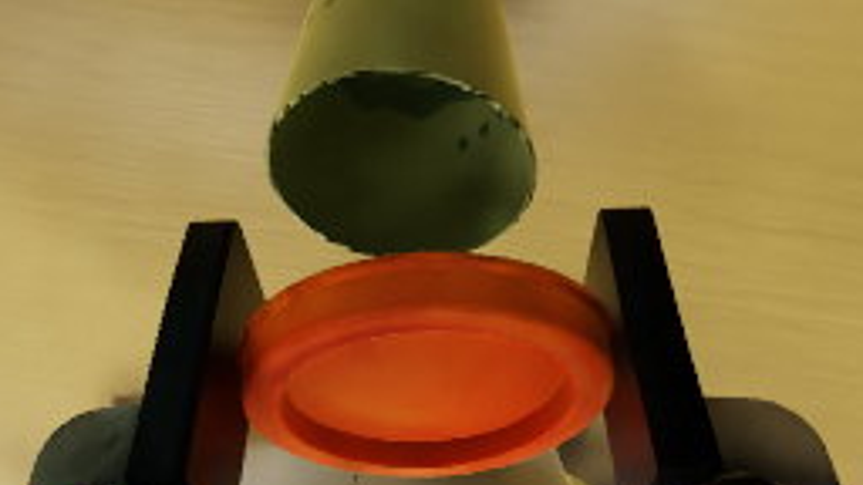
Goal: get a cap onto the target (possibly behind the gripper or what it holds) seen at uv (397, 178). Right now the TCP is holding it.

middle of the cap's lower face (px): [425, 358]
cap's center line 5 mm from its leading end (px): [427, 391]
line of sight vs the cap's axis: 60°
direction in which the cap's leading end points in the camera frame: [-0.02, -0.77, 0.64]
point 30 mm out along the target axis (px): [371, 337]
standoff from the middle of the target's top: 31 mm
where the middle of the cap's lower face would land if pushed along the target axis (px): [443, 194]
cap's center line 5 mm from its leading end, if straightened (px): [422, 391]

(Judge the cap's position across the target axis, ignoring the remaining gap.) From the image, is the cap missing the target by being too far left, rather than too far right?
No

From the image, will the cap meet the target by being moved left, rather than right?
Yes

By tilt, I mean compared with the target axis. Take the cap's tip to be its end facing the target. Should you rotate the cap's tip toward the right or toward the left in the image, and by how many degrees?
Toward the right, 8°

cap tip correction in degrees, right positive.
8
